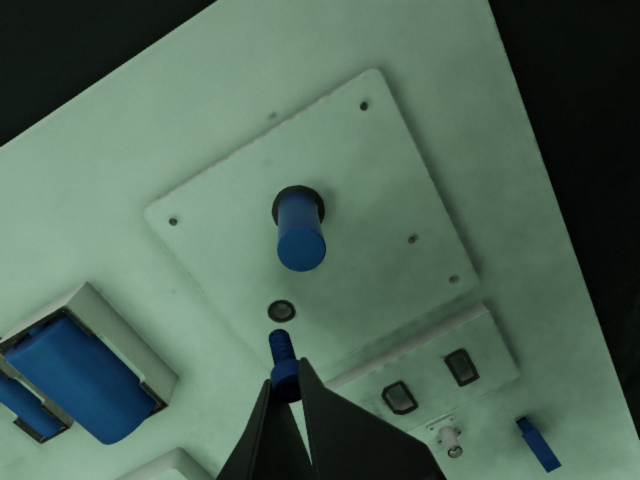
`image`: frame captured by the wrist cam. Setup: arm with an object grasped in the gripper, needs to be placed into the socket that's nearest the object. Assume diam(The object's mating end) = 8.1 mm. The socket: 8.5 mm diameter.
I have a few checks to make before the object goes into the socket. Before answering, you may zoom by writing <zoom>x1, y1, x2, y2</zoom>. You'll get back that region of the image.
<zoom>200, 260, 360, 420</zoom>
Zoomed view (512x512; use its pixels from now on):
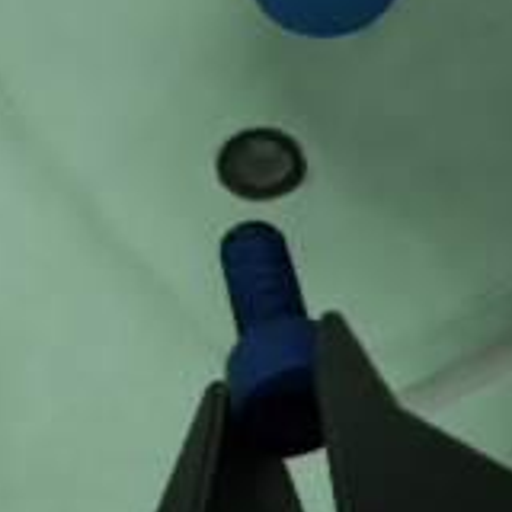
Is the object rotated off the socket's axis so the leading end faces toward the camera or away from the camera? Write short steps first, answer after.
Leading end at (252, 246)
20 mm back along its center line: (282, 360)
If it were straight, that would be at (251, 358)
The difference has a component of 4.5 px away from the camera
At about 7.35 px/mm, that's 4.5 / 7.35 = 0.6 mm
Its tail end leans asin(0.6 / 20) = 2° that way, so its leading end points toward the camera
Answer: Toward
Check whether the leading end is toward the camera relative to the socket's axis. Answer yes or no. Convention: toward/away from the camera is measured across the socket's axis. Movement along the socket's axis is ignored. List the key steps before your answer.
Leading end at (252, 246), socket at (261, 165)
Gap along the axis ≈ 29.2 mm
Pushed straight in, it lands at (253, 123)
Its miss has a component of 41.9 px toward the camera
Scale that way ≈ 5.99 px/mm
Offset = 41.9 / 5.99 = 7.0 mm
Answer: Yes
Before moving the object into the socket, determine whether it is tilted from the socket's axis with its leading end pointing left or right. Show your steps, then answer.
Leading end at (252, 246)
20 mm back along its center line: (282, 360)
If it were straight, that would be at (251, 358)
The difference has a component of 30.9 px right
At about 9.24 px/mm, that's 30.9 / 9.24 = 3.3 mm
Its tail end leans asin(3.3 / 20) = 9° that way, so its leading end points left
Answer: Left
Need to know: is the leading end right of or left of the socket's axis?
Left
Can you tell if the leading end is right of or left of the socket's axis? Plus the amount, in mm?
Left, 1.1 mm
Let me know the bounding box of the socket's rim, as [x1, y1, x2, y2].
[231, 139, 290, 190]
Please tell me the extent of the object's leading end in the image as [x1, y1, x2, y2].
[219, 219, 285, 273]
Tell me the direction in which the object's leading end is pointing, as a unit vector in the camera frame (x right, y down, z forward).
[-0.25, -0.41, 0.88]
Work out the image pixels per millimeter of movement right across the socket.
6.9
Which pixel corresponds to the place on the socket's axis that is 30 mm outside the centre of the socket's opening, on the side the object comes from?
(261, 297)
